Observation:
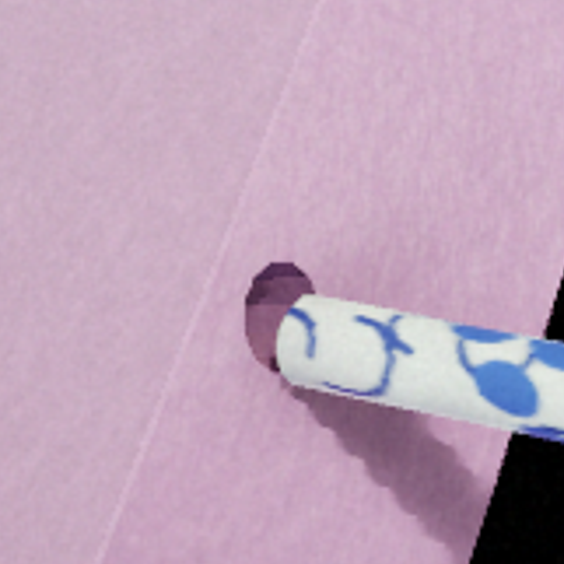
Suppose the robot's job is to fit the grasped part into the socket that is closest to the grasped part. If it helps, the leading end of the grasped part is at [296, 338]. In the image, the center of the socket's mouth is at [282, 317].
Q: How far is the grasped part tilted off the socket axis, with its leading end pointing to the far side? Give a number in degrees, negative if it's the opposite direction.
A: -6.6
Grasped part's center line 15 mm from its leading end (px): [455, 370]
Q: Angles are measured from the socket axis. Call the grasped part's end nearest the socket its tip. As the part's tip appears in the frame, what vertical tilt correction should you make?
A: Tip tilted down
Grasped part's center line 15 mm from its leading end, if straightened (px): [443, 333]
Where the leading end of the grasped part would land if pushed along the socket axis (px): [290, 338]
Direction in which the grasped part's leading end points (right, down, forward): [-0.86, -0.08, 0.50]
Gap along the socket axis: 0.7 mm
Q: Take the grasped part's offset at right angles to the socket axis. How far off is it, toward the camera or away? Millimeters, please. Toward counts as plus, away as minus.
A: -0.9 mm
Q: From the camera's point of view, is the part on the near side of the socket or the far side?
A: The far side.
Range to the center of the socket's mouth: 23.8 cm
